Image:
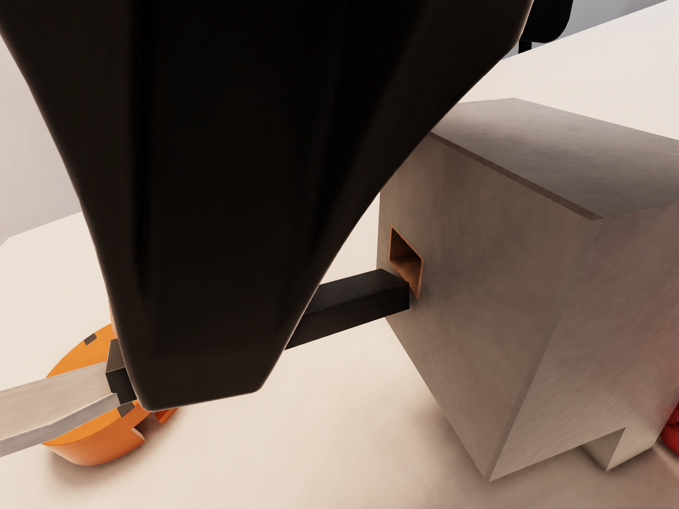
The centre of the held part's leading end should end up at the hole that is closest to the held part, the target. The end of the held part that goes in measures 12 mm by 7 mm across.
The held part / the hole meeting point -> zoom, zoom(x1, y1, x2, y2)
zoom(270, 200, 460, 390)
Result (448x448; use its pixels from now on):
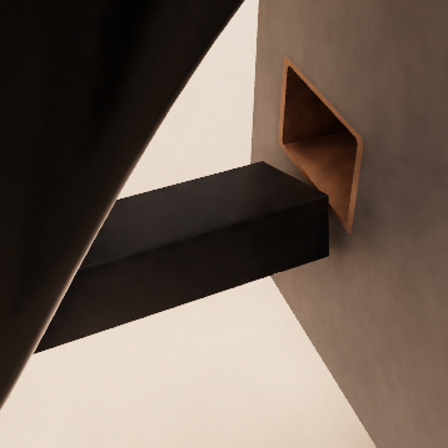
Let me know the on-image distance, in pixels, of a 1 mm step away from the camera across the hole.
4.1
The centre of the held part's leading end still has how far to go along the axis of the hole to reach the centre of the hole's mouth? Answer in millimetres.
2 mm
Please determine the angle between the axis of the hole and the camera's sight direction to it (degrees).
66°
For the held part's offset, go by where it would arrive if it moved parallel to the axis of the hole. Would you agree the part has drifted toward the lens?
No
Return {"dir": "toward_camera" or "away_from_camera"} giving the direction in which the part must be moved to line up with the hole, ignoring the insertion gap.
{"dir": "toward_camera"}
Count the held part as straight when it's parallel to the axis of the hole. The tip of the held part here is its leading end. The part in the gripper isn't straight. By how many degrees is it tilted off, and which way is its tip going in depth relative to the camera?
10°, tip away from the camera
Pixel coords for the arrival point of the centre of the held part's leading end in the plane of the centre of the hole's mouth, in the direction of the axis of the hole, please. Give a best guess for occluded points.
[309, 203]
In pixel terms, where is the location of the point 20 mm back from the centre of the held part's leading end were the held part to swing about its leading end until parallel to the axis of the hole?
[114, 247]
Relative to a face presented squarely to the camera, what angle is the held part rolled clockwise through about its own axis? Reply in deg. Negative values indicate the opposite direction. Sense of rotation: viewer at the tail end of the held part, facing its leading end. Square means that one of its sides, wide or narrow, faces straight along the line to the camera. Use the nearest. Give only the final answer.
29
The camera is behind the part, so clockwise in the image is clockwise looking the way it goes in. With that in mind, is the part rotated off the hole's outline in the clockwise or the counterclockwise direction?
It's rotated off in the counterclockwise direction.
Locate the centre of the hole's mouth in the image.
[316, 141]
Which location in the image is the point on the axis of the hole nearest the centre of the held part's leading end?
[301, 144]
